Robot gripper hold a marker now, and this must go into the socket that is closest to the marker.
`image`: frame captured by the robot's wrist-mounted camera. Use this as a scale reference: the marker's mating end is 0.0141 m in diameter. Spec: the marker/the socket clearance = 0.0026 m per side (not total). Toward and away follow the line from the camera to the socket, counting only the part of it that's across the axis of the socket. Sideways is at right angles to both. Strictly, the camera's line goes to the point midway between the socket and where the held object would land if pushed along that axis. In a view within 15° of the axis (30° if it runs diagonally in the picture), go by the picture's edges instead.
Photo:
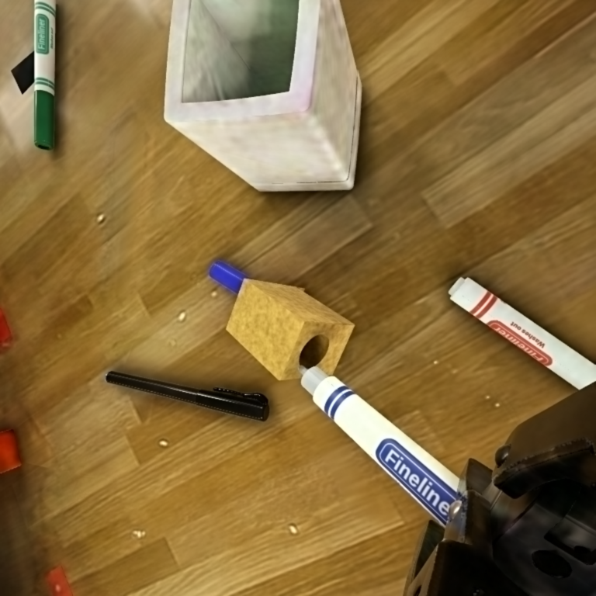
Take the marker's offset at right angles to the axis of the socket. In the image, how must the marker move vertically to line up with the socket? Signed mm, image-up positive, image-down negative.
+10.0 mm
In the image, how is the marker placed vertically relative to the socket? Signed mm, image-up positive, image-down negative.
-10.0 mm
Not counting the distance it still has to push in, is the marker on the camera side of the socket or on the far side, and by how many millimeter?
On the camera side, 4.3 mm.
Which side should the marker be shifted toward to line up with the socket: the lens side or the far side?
the far side
